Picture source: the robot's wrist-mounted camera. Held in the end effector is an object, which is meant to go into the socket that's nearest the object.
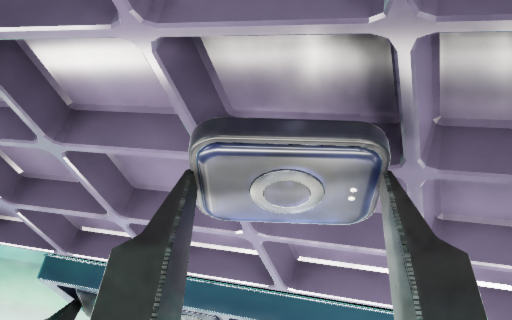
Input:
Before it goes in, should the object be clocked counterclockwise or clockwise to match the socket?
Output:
counterclockwise

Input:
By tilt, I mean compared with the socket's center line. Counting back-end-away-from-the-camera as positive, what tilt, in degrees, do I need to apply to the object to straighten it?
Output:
7 degrees

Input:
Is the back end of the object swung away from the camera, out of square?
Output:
No

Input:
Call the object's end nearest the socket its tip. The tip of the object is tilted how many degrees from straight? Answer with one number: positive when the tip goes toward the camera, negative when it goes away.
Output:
-7°

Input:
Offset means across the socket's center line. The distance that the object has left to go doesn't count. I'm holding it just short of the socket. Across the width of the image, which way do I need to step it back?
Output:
To the left.

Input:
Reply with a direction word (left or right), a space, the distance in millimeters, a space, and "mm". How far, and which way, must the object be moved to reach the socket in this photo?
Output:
left 6 mm

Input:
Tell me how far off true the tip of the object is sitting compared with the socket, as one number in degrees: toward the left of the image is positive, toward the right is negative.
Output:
12°
